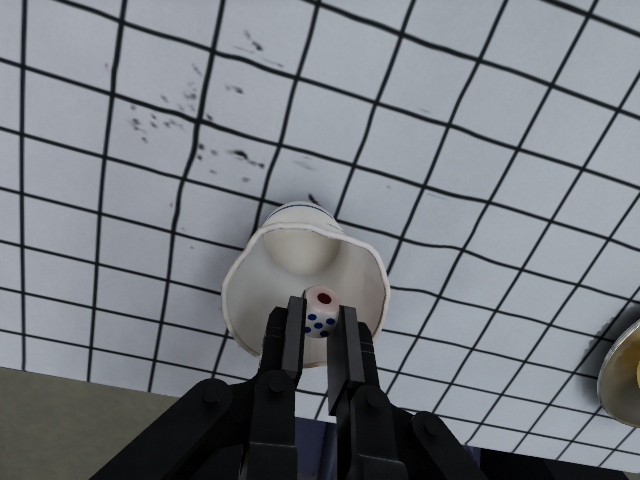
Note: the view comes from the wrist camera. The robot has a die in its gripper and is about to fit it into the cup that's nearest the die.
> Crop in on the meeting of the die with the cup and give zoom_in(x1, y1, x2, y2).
zoom_in(100, 110, 460, 470)
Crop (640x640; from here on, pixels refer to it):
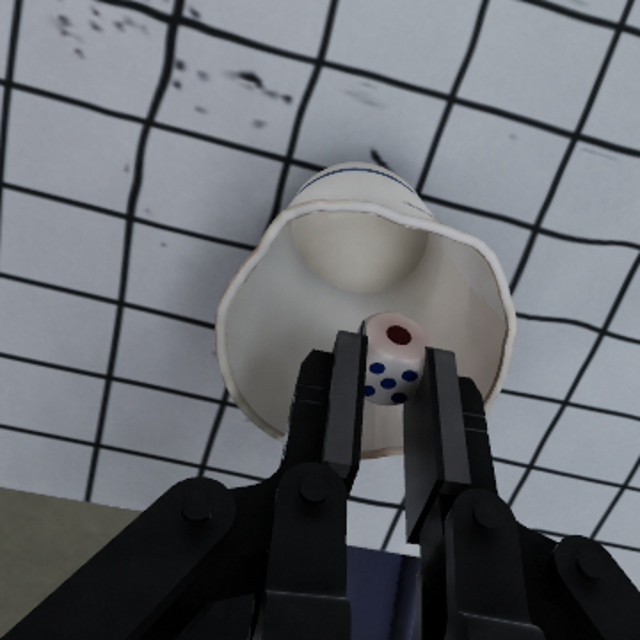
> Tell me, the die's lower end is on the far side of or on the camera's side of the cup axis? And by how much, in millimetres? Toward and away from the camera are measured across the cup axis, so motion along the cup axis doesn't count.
3.6 mm to the camera's side
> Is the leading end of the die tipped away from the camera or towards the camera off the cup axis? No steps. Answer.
towards
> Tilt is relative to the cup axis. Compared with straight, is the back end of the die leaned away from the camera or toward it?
Away from the camera
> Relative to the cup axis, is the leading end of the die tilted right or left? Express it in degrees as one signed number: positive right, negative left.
3
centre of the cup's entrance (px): [372, 342]
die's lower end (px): [389, 335]
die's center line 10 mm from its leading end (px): [388, 364]
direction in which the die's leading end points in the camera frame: [0.01, -0.56, 0.83]
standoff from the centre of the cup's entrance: 2.5 mm
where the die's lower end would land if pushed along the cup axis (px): [388, 329]
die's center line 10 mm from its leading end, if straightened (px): [390, 358]
